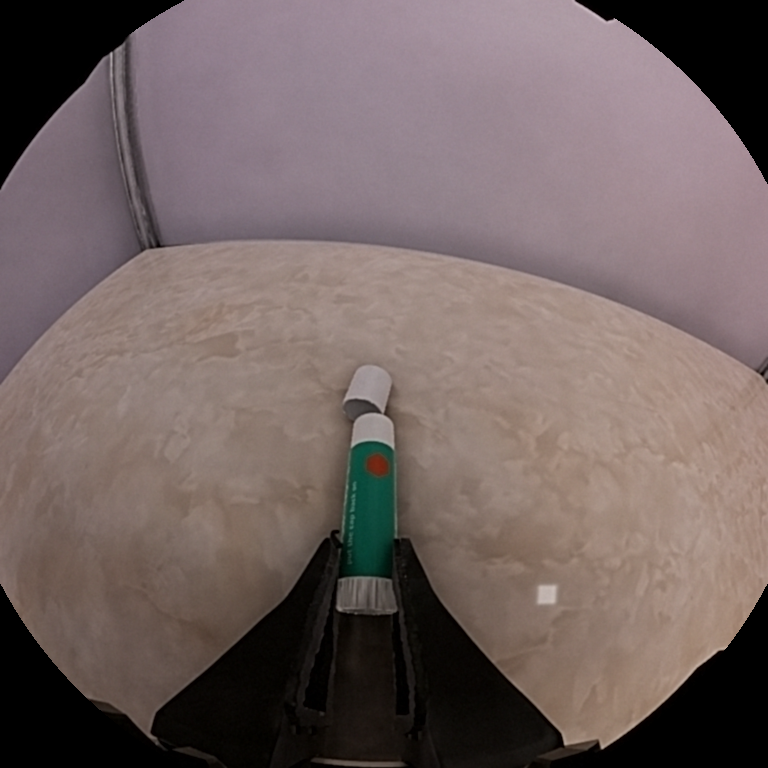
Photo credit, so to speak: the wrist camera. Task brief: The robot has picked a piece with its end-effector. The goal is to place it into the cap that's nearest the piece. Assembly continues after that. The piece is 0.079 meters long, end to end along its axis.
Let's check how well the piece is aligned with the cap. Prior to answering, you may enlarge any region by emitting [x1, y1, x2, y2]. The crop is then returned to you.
[290, 310, 530, 550]
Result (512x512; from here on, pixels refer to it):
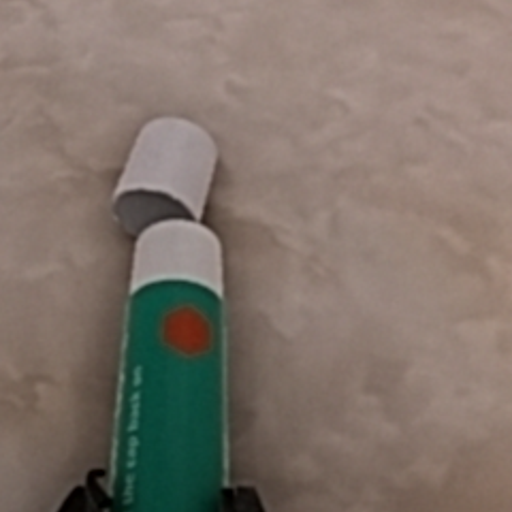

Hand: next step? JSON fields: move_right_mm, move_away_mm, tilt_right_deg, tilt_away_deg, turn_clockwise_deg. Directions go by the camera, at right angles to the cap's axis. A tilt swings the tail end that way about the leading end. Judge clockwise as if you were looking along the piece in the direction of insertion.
{"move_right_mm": -7.1, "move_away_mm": -0.6, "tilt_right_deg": -10, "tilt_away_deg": 9, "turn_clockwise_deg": 0}
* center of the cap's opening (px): [153, 217]
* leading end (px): [178, 248]
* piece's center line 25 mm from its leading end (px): [174, 347]
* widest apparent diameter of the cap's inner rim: 85 px
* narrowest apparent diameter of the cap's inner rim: 49 px
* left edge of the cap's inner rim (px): [113, 203]
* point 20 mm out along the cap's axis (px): [127, 294]
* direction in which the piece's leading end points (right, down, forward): [0.01, -0.64, 0.77]
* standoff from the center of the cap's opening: 5 mm
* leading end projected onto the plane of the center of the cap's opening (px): [184, 228]
